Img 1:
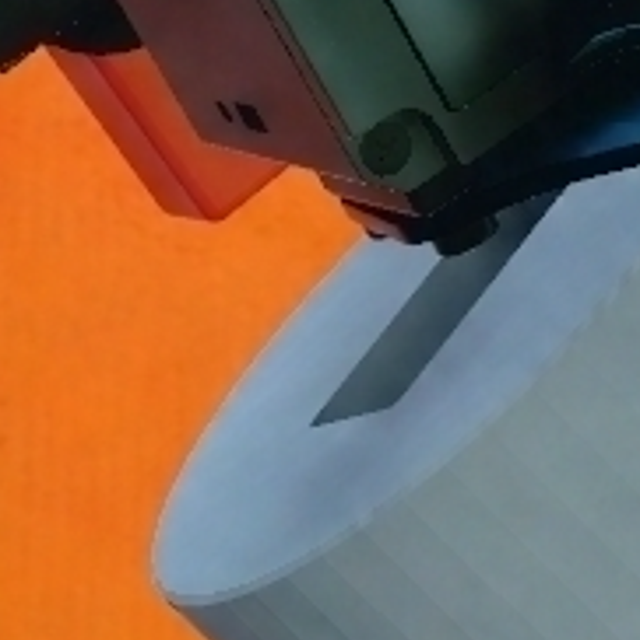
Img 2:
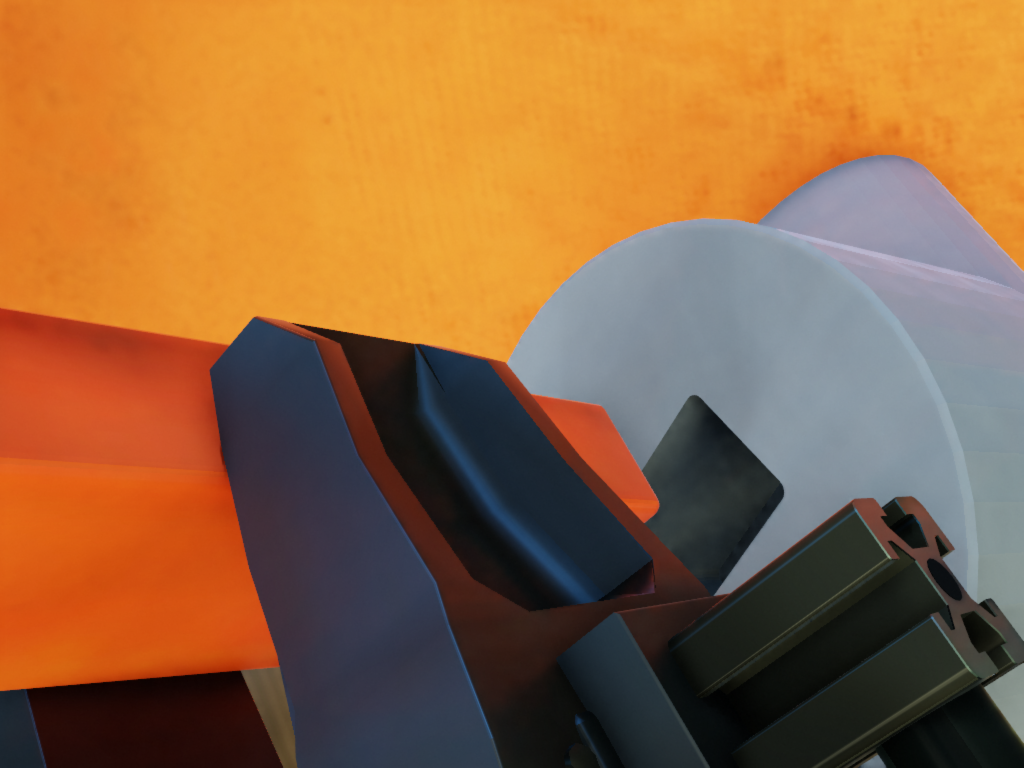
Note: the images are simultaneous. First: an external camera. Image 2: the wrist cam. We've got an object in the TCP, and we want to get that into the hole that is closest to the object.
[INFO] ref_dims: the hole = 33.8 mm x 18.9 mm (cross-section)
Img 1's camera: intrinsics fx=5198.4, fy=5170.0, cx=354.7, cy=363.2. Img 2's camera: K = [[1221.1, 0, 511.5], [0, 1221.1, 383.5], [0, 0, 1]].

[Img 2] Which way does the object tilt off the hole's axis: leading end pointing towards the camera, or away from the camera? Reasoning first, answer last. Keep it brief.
If it were straight, the object would be seen about 47° from end-on
It's seen about 38° from end-on
Its back end leans 47 - 38 = 9° towards the camera, so its leading end points away from the camera
Answer: away
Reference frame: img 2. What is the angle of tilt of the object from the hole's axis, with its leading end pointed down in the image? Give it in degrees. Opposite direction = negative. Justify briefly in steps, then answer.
Leading end at (548, 529)
50 mm back along its center line: (179, 518)
If it were straight, that would be at (131, 539)
The difference has a component of 18.1 px up in the image
At about 11.75 px/mm, that's 18.1 / 11.75 = 1.5 mm
Its back end leans asin(1.5 / 50) = 2° that way, so its leading end points down in the image
Answer: 2
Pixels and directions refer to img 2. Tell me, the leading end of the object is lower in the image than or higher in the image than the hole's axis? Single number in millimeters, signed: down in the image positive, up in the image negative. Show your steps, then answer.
Leading end at (548, 529), hole at (669, 541)
Gap along the axis ≈ 21.4 mm
Pushed straight in, it lands at (673, 526)
Its miss has a component of 14.3 px up in the image
Scale that way ≈ 7.99 px/mm
Offset = 14.3 / 7.99 = 1.8 mm
Answer: -1.8
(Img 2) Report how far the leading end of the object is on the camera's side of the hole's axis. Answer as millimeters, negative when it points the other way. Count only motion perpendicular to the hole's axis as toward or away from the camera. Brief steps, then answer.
Img 2: leading end at (548, 529), hole at (669, 541)
Img 1: leading end at (304, 134), hole at (446, 295)
Let g be the gap along the axis, d the offset away from img 2's camera, and s the offset downward in img 2
s ≈ -1.8 mm
In img 2 it looks 13.7 mm out along the axis: 0.66 g + 0.75 d + 0.01 s = 13.7
In img 1 it looks 21.0 mm out along the axis: 0.96 g + 0.09 d - 0.25 s = 21.0
Solving: g = 21.5 mm, d = -0.6 mm
Answer: 0.6
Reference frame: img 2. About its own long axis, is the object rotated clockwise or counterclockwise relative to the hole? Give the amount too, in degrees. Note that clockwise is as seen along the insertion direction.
clockwise, 13 degrees
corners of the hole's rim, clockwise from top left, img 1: (495, 189), (588, 160), (394, 407), (305, 429)
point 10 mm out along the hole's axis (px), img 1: (377, 225)
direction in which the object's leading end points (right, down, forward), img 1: [0.56, 0.78, 0.29]
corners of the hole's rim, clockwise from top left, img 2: (693, 390), (788, 490), (646, 689), (569, 584)
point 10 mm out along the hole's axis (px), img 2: (614, 543)
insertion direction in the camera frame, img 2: [0.75, 0.06, 0.65]
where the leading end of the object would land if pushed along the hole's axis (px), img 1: (452, 283)
